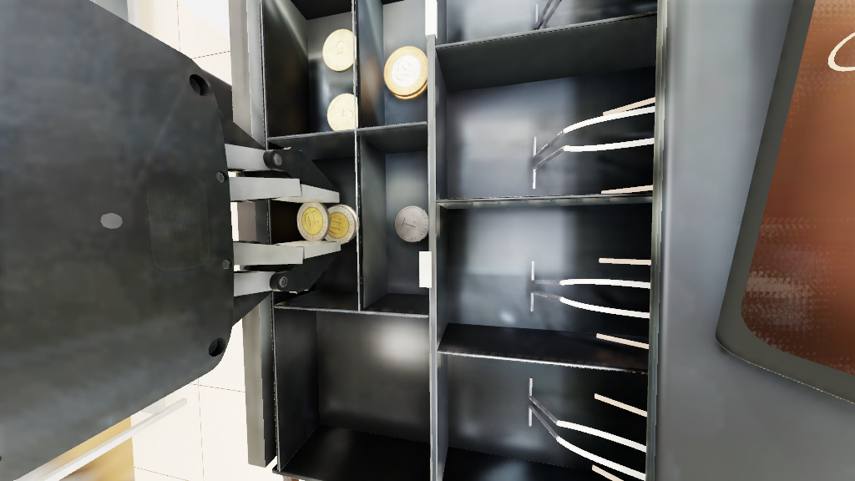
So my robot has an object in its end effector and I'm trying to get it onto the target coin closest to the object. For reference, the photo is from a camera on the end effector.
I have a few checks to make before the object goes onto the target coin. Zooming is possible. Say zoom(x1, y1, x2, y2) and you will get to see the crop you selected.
zoom(280, 170, 380, 270)
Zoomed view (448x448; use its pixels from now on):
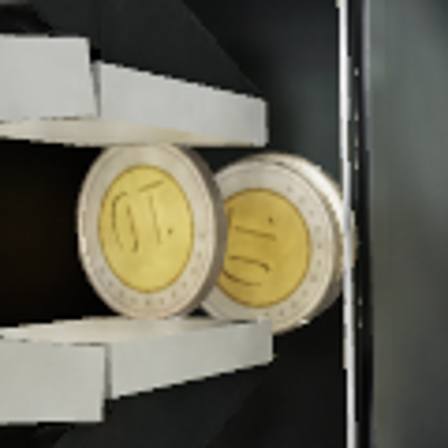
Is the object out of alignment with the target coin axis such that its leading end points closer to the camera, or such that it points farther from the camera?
closer
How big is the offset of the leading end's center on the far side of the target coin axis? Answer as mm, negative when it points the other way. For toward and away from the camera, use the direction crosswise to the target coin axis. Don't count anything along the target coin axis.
8.9
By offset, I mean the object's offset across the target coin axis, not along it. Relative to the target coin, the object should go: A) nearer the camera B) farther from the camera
A
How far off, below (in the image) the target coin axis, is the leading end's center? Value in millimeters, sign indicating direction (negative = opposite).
-2.3
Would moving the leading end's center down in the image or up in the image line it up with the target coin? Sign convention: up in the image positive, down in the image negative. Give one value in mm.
-2.3
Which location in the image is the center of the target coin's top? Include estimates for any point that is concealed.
(256, 248)
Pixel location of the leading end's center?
(155, 229)
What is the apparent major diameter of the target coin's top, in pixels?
176
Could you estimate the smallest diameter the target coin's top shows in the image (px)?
157
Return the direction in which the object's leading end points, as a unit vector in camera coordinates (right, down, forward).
[0.38, -0.07, 0.92]
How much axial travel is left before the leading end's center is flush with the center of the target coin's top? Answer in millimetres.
11.8 mm
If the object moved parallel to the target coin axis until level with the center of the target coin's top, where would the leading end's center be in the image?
(205, 231)
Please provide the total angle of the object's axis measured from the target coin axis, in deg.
10.2
